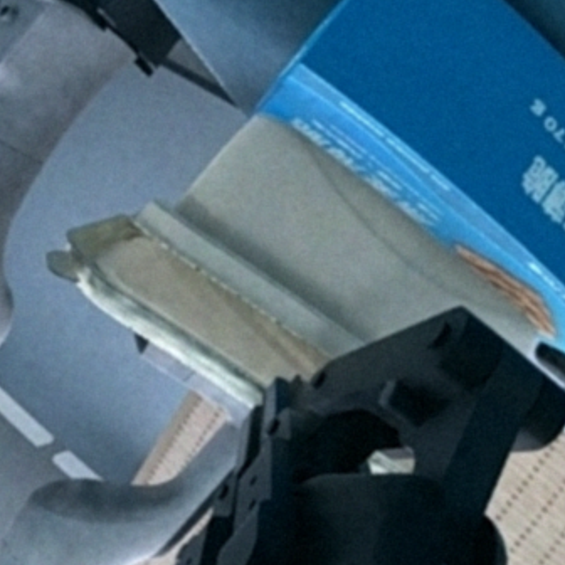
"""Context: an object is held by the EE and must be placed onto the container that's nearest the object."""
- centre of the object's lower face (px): (291,345)
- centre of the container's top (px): (312,330)
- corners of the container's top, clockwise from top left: (121,220), (144,208), (411,390), (519,489)
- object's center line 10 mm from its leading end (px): (277,364)
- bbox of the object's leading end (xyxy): [42, 208, 507, 540]
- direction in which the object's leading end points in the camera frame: [0.58, -0.77, -0.26]
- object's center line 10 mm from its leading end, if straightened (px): (277,365)
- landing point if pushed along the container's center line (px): (304,328)

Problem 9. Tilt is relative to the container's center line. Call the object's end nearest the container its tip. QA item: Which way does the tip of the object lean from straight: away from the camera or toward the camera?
The tip leans 6° toward the camera.

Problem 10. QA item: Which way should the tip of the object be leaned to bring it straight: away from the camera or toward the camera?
The tip should be leaned 6° away from the camera.

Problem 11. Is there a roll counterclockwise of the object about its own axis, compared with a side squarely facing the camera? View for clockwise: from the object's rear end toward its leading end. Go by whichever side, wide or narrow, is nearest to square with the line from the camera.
no

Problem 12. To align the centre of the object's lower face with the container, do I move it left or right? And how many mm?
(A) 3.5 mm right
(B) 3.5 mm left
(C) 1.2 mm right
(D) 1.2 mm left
A

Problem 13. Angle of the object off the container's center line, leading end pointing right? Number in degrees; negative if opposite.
1

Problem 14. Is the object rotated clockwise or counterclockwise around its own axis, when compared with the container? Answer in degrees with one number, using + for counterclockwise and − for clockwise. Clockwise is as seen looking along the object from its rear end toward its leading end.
6
